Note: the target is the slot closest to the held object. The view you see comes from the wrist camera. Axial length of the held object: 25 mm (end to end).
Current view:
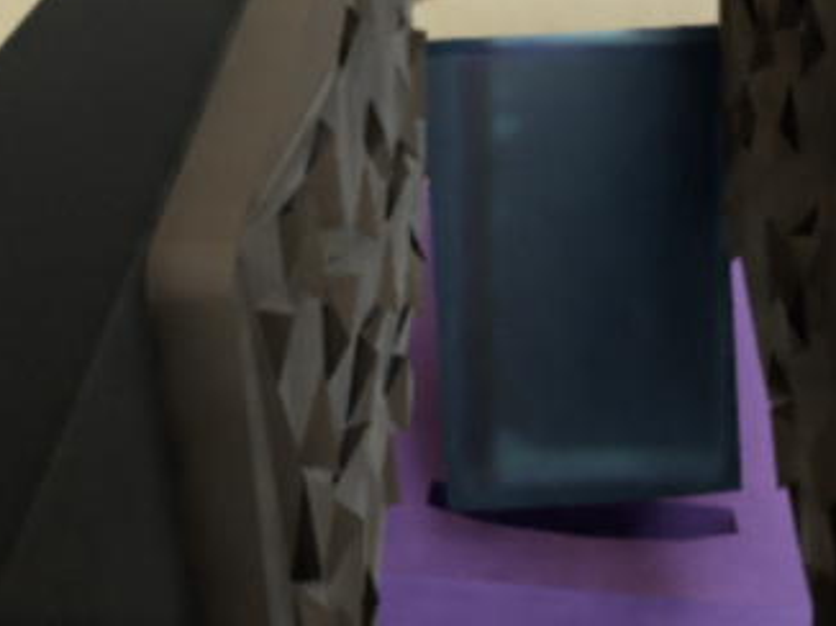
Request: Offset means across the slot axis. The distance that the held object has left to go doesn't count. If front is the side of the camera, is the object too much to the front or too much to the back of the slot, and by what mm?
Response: Too much to the front, 4.8 mm.
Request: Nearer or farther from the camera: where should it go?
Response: farther
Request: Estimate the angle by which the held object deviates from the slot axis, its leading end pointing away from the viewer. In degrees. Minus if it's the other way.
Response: -18
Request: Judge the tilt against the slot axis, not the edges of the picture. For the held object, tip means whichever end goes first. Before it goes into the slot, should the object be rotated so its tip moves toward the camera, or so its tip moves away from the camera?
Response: It should be rotated so its tip moves away from the camera.
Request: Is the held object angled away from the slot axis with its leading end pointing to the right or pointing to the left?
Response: right
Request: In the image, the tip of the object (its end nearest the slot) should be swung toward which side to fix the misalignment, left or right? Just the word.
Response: left
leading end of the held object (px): (595, 499)
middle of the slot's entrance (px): (584, 515)
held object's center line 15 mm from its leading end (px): (580, 219)
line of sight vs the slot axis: 50°
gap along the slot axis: 5.2 mm
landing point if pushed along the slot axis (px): (580, 575)
